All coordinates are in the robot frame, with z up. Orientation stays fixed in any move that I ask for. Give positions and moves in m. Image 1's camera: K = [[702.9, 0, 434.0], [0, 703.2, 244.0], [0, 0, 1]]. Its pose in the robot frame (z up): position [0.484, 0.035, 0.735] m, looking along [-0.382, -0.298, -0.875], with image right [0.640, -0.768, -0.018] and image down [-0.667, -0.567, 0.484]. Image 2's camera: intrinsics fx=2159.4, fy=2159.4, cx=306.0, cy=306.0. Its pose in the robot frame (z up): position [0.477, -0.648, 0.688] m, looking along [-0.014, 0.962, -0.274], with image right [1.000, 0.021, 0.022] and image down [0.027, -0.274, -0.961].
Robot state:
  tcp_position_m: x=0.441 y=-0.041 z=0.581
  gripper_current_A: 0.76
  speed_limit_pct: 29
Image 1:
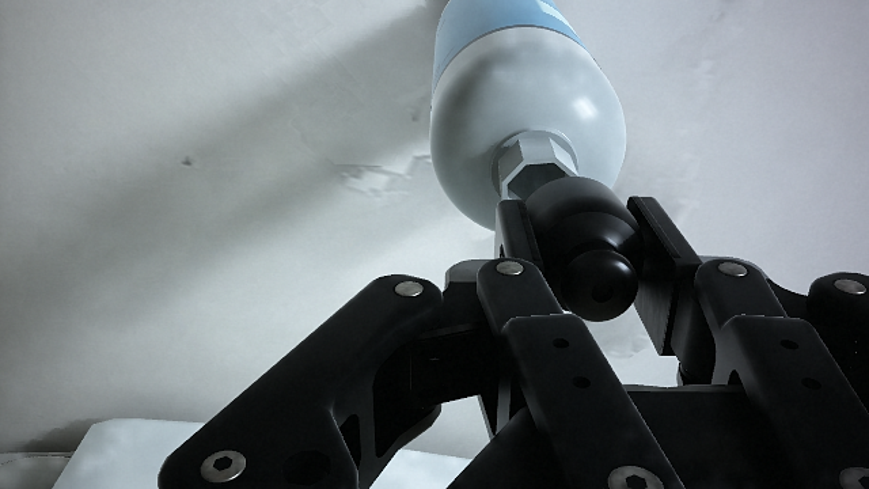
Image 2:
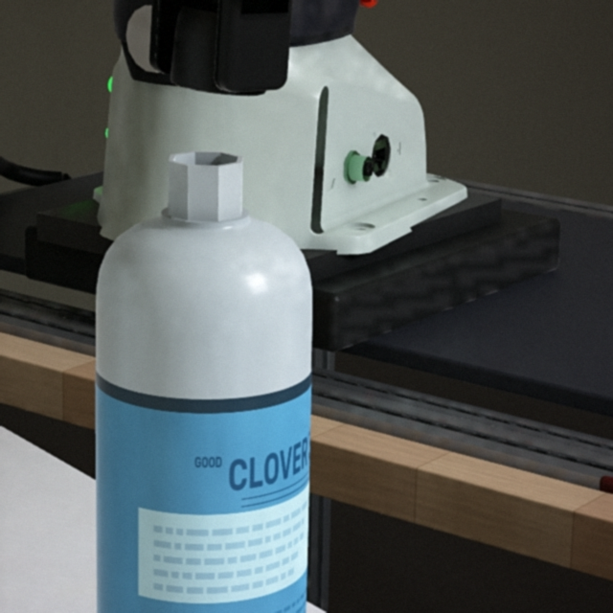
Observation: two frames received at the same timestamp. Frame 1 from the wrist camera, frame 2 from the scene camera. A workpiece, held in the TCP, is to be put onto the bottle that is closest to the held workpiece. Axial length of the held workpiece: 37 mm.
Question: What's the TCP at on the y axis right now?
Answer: -0.041

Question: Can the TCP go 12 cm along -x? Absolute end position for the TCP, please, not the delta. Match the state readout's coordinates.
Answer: x=0.321 y=-0.041 z=0.581

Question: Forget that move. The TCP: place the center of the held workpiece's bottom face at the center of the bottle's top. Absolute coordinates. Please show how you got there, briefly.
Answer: Now at x=0.441 y=-0.041 z=0.581
Move by x=-0.004 y=0.003 z=-0.021
x: 0.441 - 0.004 = 0.437
y: -0.041 + 0.003 = -0.038
z: 0.581 - 0.021 = 0.560
So: x=0.437 y=-0.038 z=0.560
